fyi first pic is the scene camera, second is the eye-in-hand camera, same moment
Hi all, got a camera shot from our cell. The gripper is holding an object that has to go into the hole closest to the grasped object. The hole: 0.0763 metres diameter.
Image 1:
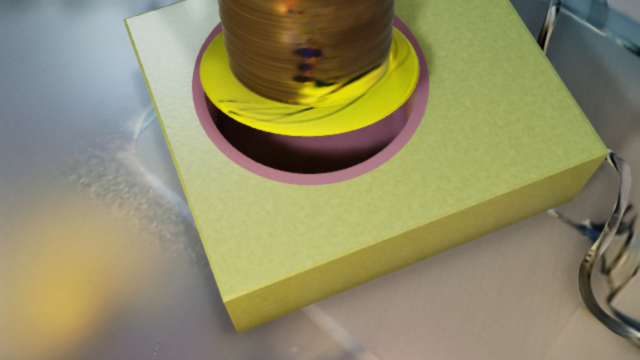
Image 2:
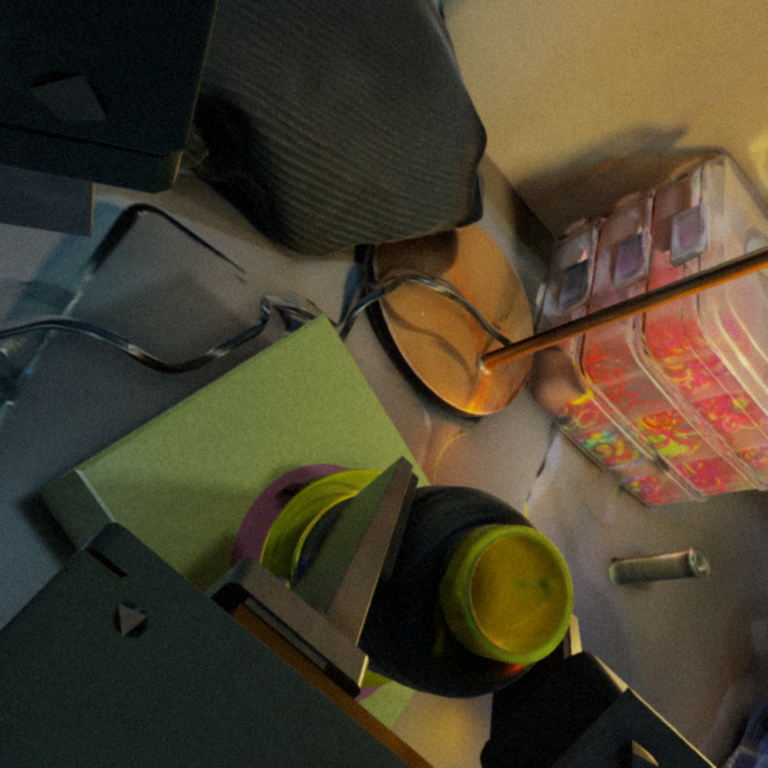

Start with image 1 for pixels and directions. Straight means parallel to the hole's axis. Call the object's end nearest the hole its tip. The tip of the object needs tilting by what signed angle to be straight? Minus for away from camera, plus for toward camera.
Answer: -19°
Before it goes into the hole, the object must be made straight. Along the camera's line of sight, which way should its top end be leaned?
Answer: Toward the camera
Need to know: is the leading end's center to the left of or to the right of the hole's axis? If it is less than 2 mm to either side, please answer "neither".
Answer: neither
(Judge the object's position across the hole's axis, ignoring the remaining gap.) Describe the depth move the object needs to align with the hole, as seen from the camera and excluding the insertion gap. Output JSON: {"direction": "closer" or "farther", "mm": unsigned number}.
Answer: {"direction": "farther", "mm": 3.2}
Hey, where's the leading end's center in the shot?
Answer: [309, 65]
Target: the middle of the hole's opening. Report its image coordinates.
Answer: [310, 78]
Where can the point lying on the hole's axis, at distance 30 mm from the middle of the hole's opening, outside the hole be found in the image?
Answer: [309, 25]
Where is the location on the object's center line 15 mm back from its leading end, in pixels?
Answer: [308, 27]
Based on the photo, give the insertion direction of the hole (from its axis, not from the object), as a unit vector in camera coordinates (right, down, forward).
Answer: [0.00, 0.43, 0.90]
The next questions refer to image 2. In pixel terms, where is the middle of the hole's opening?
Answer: [334, 579]
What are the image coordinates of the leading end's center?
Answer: [363, 574]
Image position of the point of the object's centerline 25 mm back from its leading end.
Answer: [390, 577]
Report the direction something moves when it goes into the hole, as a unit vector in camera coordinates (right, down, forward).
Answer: [-0.65, 0.28, 0.71]
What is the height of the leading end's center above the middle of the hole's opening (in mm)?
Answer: 12.6
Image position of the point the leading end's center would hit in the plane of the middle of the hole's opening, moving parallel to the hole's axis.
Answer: [341, 577]
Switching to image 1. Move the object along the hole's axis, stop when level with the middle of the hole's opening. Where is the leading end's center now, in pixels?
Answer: [310, 85]
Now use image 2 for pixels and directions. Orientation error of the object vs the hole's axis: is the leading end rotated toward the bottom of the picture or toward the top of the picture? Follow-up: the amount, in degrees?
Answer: 4° up
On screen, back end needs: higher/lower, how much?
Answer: Higher, 4°
